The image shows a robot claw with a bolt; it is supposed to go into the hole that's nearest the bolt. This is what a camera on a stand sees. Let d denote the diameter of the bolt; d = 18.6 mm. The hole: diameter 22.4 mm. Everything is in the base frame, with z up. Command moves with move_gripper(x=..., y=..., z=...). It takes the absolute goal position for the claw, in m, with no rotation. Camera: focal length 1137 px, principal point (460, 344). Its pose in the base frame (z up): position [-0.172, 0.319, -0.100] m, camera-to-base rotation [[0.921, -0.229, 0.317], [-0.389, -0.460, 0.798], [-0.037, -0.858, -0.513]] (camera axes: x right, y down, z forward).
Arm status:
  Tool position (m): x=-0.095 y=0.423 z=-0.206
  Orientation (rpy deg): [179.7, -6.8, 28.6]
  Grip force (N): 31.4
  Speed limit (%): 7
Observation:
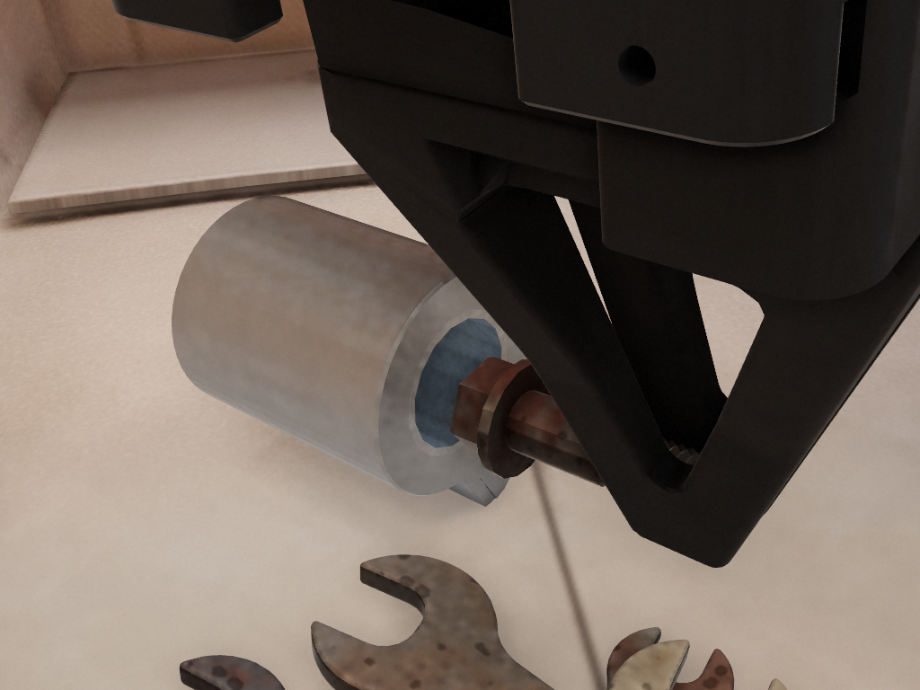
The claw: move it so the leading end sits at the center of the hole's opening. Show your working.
Now at x=-0.095 y=0.423 z=-0.206
Move by x=0.000 y=0.008 z=-0.001
x: -0.095 + 0.000 = -0.095
y: 0.423 + 0.008 = 0.431
z: -0.206 - 0.001 = -0.207
Final answer: move_gripper(x=-0.095, y=0.431, z=-0.207)
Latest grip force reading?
31.4 N
